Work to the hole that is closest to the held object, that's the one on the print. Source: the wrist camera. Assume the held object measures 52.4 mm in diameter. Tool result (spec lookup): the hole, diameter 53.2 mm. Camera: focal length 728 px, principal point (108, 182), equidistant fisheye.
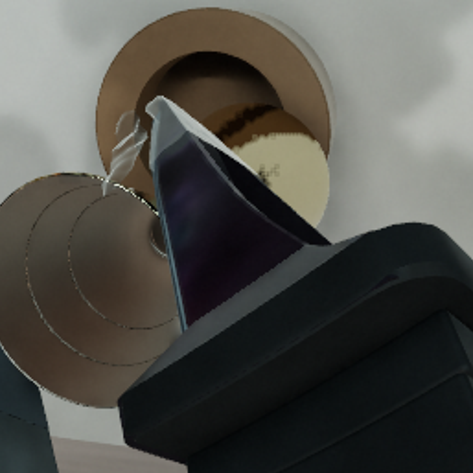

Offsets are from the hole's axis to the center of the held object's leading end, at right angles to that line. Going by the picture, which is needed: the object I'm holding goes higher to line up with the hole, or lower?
higher
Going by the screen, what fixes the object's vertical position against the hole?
Bring it higher
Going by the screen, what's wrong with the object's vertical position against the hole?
It's low
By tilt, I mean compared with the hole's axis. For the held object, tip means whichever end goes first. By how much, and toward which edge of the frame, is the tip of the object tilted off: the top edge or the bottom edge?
4° toward the bottom edge
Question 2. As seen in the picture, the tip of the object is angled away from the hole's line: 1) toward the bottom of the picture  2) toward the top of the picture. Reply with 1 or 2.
1
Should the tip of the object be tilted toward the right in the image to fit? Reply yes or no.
no
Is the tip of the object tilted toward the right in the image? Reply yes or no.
yes
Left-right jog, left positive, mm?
16 mm
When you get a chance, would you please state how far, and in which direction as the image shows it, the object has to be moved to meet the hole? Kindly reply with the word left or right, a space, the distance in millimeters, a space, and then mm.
left 16 mm
